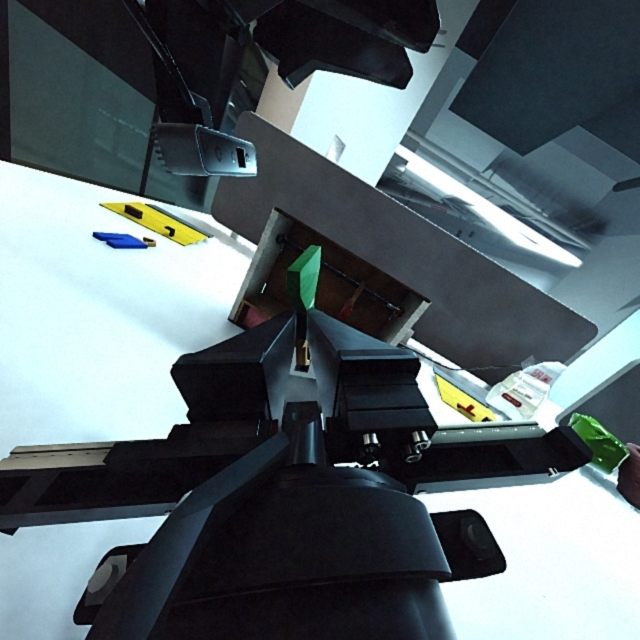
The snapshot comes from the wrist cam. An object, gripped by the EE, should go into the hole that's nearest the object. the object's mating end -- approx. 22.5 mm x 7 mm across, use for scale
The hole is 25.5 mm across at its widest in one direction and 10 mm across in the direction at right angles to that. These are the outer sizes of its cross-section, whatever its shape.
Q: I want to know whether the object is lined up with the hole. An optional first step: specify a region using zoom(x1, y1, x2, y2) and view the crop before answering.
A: zoom(230, 270, 390, 430)
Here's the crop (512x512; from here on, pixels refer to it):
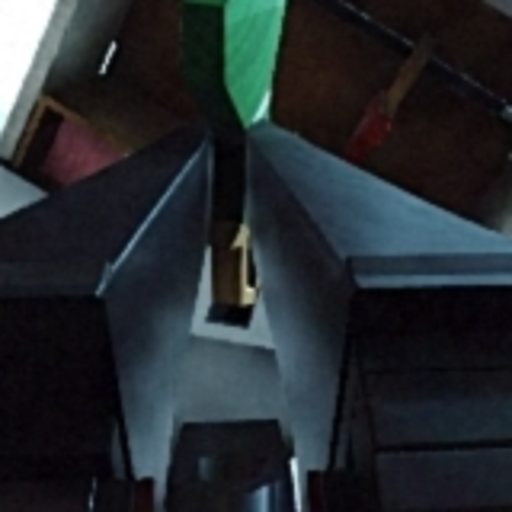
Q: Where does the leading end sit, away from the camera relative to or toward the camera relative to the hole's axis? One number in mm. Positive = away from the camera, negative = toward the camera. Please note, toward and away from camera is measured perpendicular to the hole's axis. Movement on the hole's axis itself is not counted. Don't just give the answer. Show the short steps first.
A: Leading end at [240, 301], hole at [240, 284]
Gap along the axis ≈ 5.8 mm
Pushed straight in, it lands at [240, 317]
Its miss has a component of 32.5 px toward the camera
Scale that way ≈ 2.89 px/mm
Offset = 32.5 / 2.89 = 11.2 mm
Final answer: -11.2
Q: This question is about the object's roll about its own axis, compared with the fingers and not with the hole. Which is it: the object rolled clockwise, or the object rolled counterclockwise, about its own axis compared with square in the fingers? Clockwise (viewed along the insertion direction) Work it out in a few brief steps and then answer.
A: Across its leading end, its midline runs from [227, 298] to [254, 303]
Square in the fingers, that would run from [226, 301] to [255, 300]
So it's rolled about 17° clockwise
Final answer: clockwise
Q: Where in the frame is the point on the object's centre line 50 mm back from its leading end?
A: [242, 129]
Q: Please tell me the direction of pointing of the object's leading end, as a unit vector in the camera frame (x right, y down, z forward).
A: [-0.05, 0.81, 0.58]
